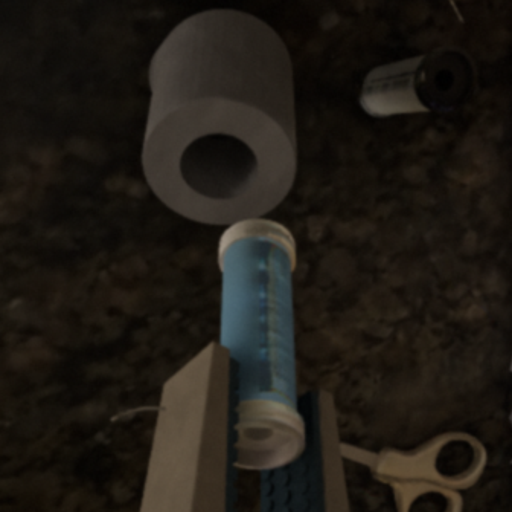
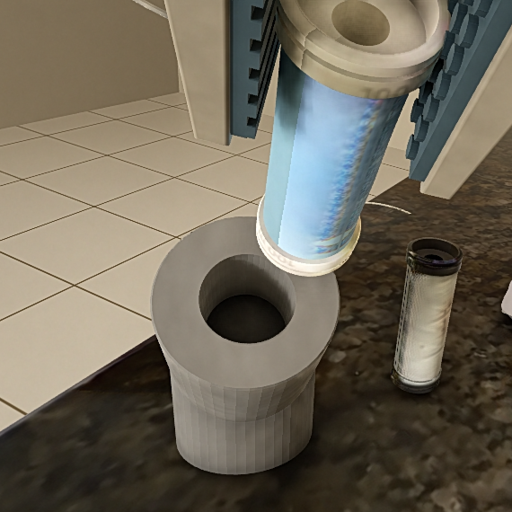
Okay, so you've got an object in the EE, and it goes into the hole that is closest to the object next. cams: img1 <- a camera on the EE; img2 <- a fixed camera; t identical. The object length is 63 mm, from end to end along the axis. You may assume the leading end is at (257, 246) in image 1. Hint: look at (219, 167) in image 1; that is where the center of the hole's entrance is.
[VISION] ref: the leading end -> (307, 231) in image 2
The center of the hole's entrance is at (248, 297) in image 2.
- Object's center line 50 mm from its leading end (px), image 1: (258, 405)
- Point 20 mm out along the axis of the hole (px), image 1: (217, 214)
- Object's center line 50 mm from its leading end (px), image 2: (350, 60)
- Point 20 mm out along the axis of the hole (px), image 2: (251, 265)
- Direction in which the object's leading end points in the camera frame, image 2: [-0.23, 0.40, 0.88]
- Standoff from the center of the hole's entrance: 30.8 mm
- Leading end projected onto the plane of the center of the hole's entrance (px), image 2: (293, 285)
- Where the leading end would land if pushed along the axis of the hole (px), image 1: (257, 172)
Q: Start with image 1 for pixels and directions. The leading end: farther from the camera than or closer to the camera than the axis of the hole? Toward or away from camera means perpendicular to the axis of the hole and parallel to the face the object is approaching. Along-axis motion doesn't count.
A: Farther
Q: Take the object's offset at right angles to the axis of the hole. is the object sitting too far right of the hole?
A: yes
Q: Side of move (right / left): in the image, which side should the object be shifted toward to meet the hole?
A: Left
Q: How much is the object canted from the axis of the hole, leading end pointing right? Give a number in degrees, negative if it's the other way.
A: 0
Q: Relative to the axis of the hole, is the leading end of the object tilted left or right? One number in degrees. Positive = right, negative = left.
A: 0
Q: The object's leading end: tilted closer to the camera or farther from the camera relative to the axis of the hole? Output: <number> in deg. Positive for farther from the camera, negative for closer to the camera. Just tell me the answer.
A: 0
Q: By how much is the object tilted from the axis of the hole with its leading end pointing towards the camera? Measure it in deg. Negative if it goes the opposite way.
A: 0
